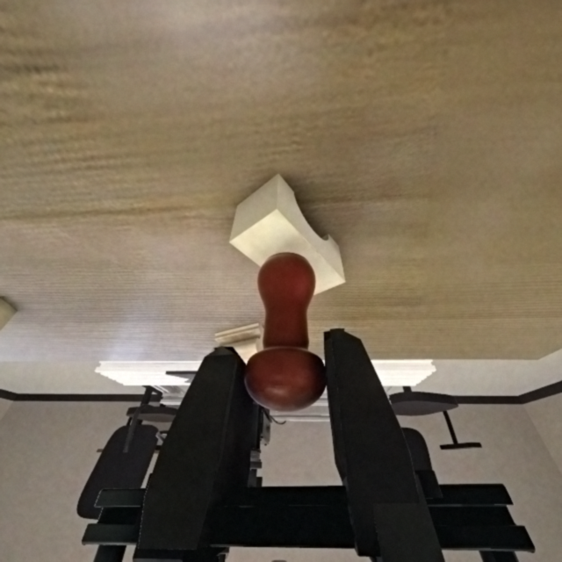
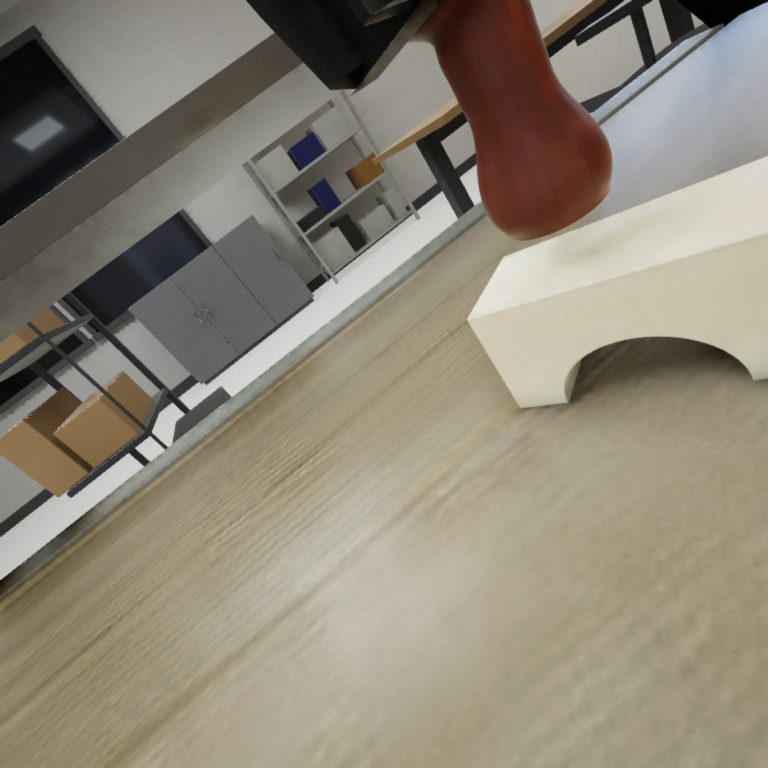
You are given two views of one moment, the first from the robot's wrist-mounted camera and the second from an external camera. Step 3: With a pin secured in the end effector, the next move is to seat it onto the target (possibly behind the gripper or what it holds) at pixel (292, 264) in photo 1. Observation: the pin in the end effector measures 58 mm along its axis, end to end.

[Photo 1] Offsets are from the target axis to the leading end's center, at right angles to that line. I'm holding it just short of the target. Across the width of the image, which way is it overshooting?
To the left.
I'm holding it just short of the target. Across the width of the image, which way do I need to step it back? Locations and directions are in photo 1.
To the right.
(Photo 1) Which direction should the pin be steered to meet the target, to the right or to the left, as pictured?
It should be steered to the right.
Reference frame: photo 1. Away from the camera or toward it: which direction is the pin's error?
Toward the camera.
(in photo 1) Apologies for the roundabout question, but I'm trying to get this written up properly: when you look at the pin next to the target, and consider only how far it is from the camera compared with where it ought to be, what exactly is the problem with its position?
It's too close to the camera
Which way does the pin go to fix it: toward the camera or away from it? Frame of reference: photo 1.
Away from the camera, 8.3 mm.
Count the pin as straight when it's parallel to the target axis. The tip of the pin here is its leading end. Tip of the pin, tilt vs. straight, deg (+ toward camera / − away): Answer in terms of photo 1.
3°
